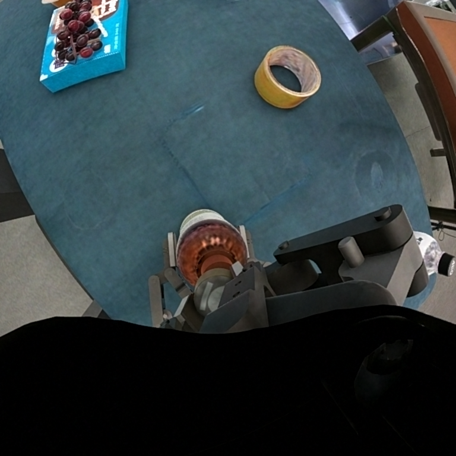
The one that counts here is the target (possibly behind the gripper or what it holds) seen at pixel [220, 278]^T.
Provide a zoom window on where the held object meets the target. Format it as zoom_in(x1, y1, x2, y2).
zoom_in(170, 230, 270, 330)
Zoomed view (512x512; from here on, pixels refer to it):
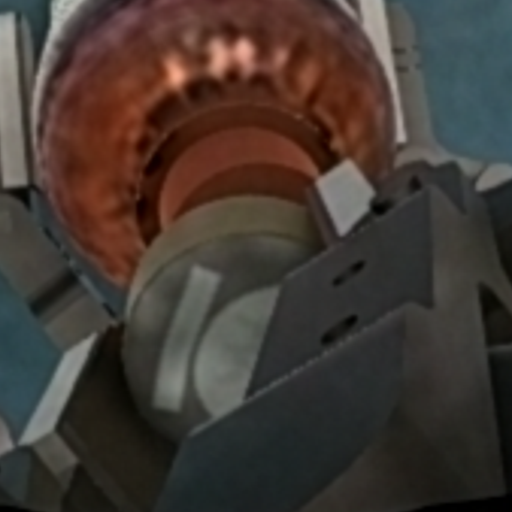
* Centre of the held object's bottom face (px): (251, 314)
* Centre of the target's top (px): (257, 248)
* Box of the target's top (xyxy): [167, 163, 346, 329]
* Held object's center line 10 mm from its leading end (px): (252, 339)
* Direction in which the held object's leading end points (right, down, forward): [-0.05, -0.02, 1.00]
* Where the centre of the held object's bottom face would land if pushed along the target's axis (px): (237, 266)
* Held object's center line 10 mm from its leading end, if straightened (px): (262, 351)
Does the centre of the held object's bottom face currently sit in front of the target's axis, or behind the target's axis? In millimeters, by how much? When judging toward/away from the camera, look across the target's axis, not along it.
1.7 mm behind
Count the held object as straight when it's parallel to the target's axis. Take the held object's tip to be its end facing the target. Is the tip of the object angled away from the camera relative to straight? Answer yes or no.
yes
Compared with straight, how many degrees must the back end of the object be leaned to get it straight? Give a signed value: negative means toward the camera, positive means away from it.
+11°
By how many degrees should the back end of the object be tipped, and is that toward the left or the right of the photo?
4°, toward the right.
